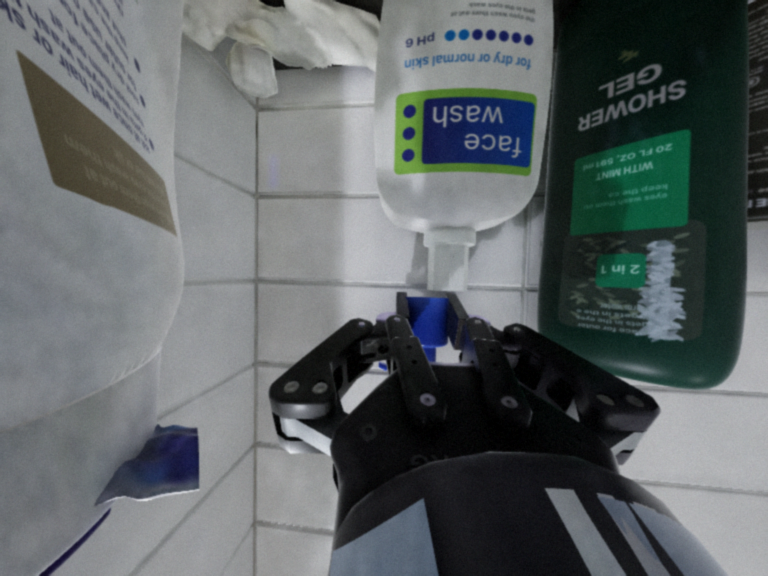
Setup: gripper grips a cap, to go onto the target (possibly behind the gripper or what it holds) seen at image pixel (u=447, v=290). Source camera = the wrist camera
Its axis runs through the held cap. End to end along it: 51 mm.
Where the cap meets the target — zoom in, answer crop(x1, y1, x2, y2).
crop(380, 260, 500, 380)
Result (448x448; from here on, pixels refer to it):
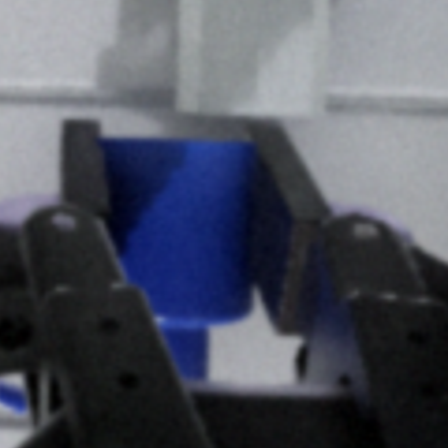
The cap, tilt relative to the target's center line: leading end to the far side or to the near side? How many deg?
Far side, 4 deg
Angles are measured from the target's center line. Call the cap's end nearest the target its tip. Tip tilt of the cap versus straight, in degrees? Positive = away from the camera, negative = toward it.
+4°
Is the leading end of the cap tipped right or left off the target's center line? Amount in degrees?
Left, 1 deg
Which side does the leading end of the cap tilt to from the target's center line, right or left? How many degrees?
Left, 1 deg
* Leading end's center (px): (173, 139)
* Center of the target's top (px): (250, 113)
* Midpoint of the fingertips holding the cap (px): (165, 170)
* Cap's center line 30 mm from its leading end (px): (170, 305)
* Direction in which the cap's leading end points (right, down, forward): [0.03, -1.00, 0.04]
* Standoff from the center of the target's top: 5.4 mm
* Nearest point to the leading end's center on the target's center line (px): (249, 144)
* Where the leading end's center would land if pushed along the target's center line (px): (174, 109)
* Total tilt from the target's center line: 5 deg
